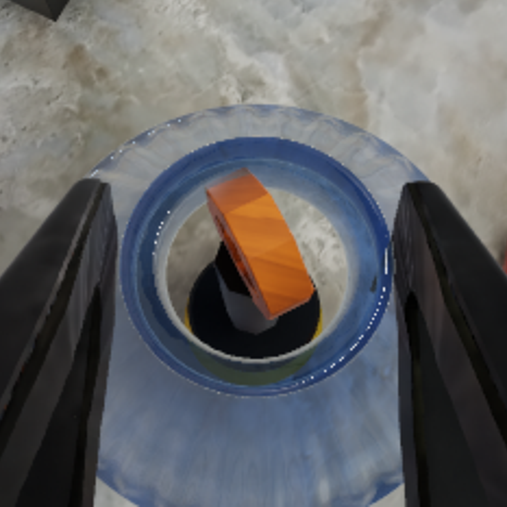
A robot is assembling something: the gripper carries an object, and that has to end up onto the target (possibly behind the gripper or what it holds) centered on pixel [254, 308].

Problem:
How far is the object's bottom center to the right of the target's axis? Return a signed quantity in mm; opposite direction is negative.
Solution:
0.1

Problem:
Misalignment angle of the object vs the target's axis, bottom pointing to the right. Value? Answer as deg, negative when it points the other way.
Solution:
0

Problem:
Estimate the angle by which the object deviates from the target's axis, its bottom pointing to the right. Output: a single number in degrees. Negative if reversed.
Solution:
0

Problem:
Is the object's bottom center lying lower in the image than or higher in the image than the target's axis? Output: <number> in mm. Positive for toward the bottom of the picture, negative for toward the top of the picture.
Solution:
2.4

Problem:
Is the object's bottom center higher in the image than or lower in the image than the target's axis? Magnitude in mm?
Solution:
lower, 2.4 mm

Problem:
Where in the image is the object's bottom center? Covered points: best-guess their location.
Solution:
(255, 316)

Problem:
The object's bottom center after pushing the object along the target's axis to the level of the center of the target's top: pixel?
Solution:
(254, 319)

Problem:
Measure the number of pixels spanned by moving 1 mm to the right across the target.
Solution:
4.6

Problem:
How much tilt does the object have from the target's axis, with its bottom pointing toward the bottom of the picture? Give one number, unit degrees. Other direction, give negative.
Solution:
-1

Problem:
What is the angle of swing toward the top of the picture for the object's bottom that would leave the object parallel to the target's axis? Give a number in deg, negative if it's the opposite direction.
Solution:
-1
